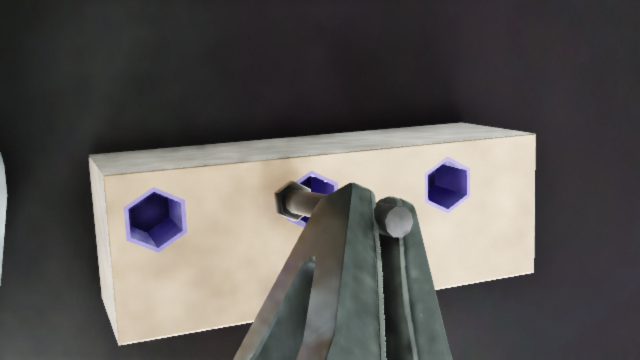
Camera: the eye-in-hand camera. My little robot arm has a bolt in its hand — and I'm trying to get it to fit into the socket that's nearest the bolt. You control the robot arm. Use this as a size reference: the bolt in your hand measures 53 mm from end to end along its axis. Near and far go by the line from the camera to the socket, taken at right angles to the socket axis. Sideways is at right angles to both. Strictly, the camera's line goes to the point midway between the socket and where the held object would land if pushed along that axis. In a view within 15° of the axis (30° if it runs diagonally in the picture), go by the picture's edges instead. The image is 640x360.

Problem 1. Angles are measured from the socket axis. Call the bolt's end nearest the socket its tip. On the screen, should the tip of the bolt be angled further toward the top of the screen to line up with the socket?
Yes
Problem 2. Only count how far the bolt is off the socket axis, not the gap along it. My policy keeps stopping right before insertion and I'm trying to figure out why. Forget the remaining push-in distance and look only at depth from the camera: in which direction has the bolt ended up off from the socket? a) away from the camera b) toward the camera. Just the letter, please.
b
